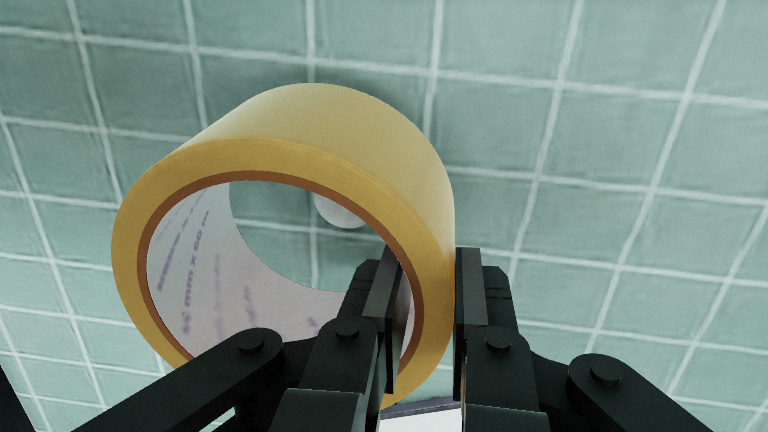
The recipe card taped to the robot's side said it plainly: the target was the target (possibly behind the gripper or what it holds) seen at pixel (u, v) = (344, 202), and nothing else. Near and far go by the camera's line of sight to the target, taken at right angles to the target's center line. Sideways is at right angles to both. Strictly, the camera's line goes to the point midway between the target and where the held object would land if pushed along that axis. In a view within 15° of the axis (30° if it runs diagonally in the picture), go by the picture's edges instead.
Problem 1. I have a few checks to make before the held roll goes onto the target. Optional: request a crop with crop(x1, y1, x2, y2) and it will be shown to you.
crop(180, 0, 540, 360)
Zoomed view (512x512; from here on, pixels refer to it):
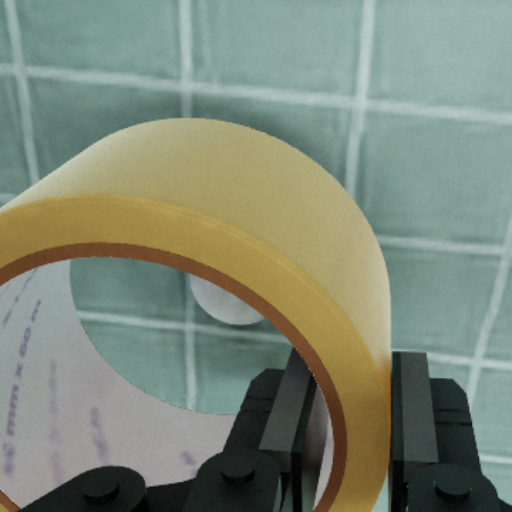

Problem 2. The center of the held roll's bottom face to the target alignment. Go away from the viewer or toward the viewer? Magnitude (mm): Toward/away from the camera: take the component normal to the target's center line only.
away, 9.4 mm

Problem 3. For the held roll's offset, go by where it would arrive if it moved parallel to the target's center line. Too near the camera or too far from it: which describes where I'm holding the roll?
Too near the camera.

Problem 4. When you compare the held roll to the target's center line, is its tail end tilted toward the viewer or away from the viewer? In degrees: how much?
toward, 0.5°

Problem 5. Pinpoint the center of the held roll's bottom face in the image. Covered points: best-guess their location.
(206,300)

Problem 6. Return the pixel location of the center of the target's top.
(234,288)

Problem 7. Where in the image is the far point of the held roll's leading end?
(153,426)

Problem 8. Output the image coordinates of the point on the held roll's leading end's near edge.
(276,136)

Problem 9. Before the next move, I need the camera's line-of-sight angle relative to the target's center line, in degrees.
30.2°

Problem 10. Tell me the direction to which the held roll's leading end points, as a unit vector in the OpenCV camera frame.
[0.13, -0.48, 0.87]

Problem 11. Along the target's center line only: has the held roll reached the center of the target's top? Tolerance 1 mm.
no

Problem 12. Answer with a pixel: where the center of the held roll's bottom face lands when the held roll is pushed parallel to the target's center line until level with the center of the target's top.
(227,255)
